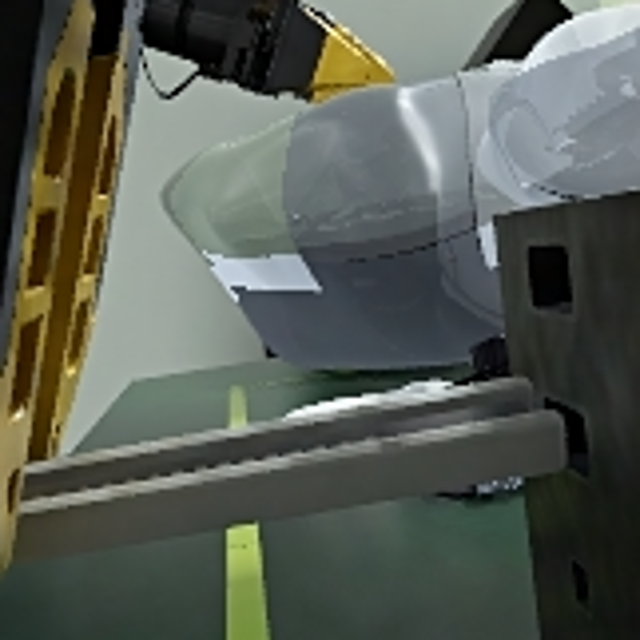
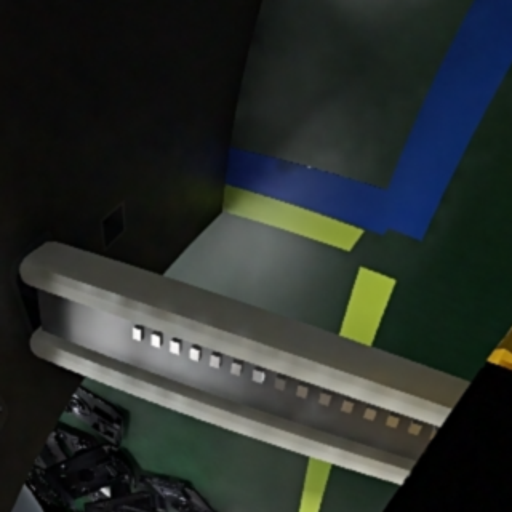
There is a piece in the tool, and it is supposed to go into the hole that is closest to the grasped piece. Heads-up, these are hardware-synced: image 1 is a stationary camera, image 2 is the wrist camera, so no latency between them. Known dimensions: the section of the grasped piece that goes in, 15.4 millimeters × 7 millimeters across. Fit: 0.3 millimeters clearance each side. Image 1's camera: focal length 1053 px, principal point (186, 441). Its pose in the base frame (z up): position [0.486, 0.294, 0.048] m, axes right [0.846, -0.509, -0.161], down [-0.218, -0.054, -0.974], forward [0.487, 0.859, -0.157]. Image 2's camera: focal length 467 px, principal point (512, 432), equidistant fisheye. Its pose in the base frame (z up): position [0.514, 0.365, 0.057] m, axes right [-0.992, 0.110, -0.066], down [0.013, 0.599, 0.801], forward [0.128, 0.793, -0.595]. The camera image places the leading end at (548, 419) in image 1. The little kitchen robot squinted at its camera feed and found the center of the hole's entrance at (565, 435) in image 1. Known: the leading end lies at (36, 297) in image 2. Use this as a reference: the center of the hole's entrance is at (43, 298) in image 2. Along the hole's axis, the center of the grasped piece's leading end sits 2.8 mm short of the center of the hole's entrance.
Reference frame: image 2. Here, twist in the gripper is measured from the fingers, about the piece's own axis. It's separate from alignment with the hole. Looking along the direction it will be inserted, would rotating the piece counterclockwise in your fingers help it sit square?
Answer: Yes
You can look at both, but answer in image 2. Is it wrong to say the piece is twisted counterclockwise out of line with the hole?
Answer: Yes
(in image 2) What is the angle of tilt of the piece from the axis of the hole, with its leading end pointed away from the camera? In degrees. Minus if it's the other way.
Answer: -1.4
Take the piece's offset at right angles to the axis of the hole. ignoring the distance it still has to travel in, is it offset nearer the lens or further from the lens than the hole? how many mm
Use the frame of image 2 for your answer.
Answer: nearer the lens, 5.0 mm
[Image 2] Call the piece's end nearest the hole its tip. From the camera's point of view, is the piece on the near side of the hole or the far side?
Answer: The near side.
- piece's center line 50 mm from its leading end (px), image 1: (123, 494)
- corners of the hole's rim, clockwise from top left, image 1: (541, 395), (584, 414), (591, 480), (548, 454)
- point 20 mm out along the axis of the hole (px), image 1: (396, 461)
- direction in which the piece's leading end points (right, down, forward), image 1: [0.98, -0.18, -0.08]
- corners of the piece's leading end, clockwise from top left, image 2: (14, 259), (49, 235), (56, 328), (28, 356)
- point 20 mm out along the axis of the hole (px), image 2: (140, 336)
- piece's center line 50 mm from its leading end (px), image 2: (358, 410)
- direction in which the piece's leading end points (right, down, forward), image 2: [-0.89, -0.30, -0.35]
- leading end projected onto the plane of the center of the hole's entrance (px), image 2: (24, 292)
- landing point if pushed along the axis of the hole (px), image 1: (573, 415)
